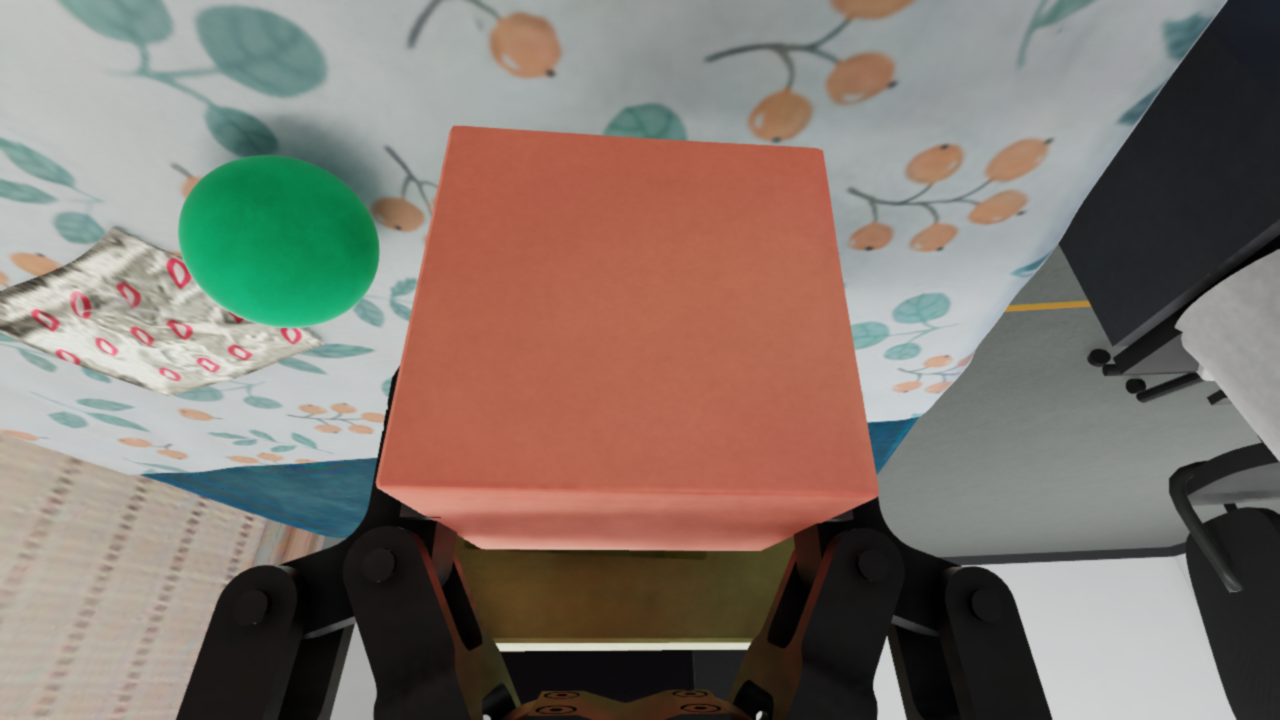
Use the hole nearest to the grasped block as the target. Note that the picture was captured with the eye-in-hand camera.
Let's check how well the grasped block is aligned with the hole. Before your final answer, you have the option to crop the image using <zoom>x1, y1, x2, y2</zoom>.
<zoom>420, 90, 990, 660</zoom>
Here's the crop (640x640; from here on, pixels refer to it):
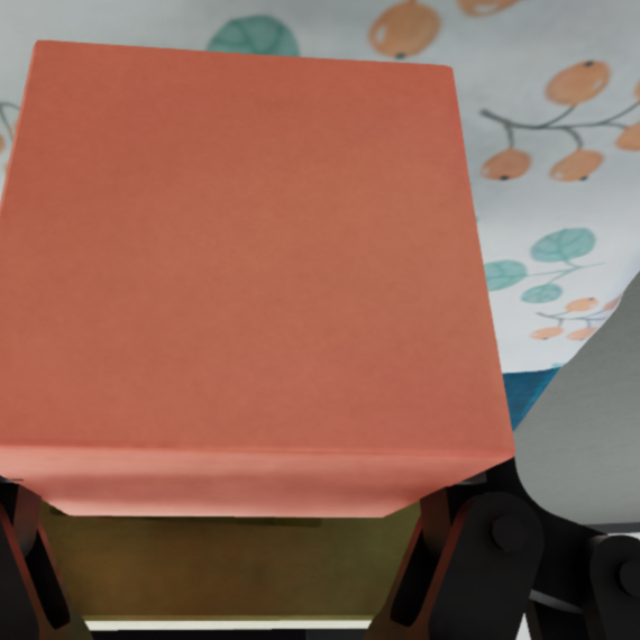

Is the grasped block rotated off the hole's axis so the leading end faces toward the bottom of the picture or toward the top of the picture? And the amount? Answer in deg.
up, 5.0°

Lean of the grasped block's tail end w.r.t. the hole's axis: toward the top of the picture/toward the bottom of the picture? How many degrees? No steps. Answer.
down, 5.0°

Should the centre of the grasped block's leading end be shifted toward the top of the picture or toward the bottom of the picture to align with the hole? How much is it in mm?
up, 3.8 mm

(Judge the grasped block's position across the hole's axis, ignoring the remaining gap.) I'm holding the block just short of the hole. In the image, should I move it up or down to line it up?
up

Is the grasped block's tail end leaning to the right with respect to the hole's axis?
no

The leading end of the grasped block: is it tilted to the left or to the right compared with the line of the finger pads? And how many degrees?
left, 1.3°
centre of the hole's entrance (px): [198, 396]
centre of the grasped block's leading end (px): [230, 372]
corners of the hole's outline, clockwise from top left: [81, 272], [305, 310], [322, 528], [49, 514]
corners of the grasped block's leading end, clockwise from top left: [97, 248], [360, 257], [384, 518], [66, 516]
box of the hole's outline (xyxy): [49, 272, 322, 528]
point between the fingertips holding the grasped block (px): [235, 289]
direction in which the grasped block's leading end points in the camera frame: [-0.08, 0.43, 0.90]
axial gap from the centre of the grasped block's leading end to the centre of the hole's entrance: 26.8 mm
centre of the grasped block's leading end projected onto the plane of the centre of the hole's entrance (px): [198, 409]
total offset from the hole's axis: 3.8 mm
